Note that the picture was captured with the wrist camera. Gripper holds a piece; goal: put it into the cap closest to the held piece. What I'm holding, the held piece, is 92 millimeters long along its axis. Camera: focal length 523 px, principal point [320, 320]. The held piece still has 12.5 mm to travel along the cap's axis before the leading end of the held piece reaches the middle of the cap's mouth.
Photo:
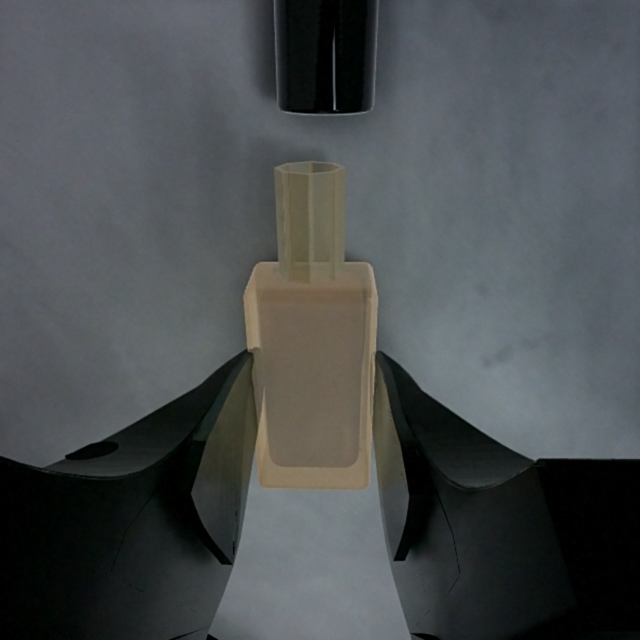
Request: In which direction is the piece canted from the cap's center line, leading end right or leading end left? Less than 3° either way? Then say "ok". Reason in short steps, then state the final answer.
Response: Leading end at [309, 167]
50 mm back along its center line: [312, 351]
If it were straight, that would be at [311, 350]
The difference has a component of 1.7 px right
At about 3.59 px/mm, that's 1.7 / 3.59 = 0.5 mm
Its back end leans asin(0.5 / 50) = 1° that way, so its leading end points left
Answer: ok
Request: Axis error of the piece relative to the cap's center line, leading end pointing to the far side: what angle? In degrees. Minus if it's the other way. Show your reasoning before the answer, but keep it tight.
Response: Leading end at [309, 167]
50 mm back along its center line: [312, 351]
If it were straight, that would be at [311, 350]
The difference has a component of 0.9 px to the near side
At about 1.83 px/mm, that's 0.9 / 1.83 = 0.5 mm
Its back end leans asin(0.5 / 50) = 1° that way, so its leading end points to the far side
Answer: 1
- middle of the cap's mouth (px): [325, 110]
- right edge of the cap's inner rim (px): [366, 110]
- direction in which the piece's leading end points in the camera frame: [-0.01, -0.89, -0.45]
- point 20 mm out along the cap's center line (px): [325, 199]
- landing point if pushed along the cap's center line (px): [309, 110]
